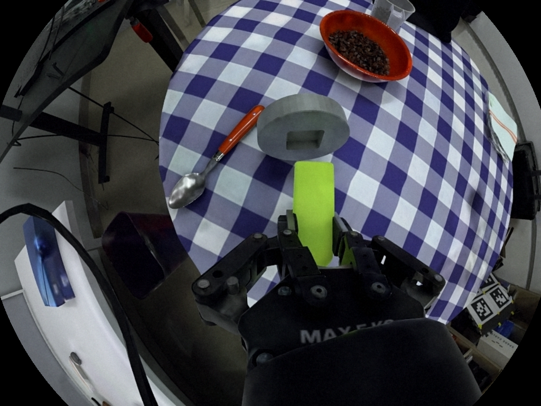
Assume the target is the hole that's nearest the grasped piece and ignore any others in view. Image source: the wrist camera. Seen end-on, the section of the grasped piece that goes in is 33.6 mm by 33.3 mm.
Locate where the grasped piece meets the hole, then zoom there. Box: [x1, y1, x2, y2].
[240, 100, 410, 270]
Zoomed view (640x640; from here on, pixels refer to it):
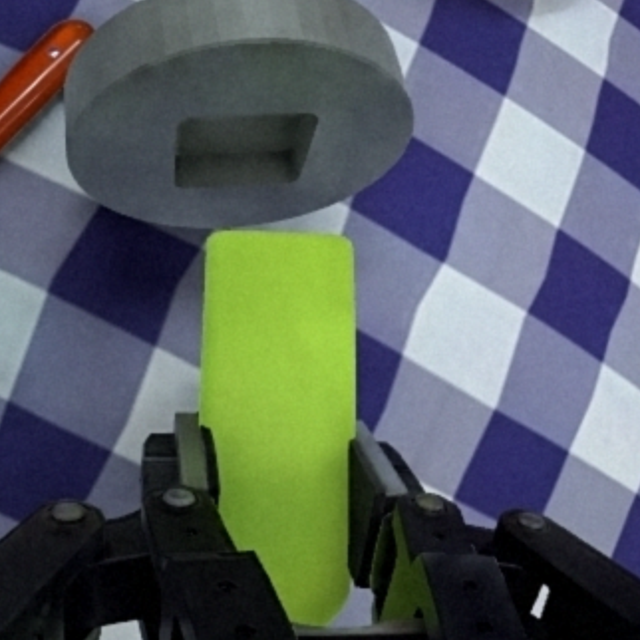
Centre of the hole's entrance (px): [242, 152]
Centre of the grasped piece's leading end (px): [276, 255]
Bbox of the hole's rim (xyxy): [173, 113, 321, 189]
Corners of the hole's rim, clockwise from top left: [176, 118], [321, 113], [297, 183], [173, 189]
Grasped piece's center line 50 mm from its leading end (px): [271, 461]
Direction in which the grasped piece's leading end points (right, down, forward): [0.07, -0.98, 0.21]
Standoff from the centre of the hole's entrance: 0.0298 m
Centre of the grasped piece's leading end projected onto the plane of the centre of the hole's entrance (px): [259, 152]
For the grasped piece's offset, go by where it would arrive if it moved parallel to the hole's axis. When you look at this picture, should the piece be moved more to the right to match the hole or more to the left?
left
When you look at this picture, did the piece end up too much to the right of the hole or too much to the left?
right
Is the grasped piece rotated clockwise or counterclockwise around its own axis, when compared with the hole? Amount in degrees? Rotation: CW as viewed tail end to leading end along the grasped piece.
Counterclockwise, 5°
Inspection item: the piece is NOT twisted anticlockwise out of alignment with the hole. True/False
False
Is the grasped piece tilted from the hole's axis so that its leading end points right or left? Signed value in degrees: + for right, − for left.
8
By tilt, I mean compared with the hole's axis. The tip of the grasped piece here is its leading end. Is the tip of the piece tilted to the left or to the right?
The tip is tilted to the right.
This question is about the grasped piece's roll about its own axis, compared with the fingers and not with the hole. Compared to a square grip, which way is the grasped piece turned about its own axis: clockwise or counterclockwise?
Counterclockwise
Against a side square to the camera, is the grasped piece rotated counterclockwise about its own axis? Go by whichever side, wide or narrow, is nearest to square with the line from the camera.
No
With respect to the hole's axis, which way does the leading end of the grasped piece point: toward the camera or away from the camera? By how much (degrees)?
0°
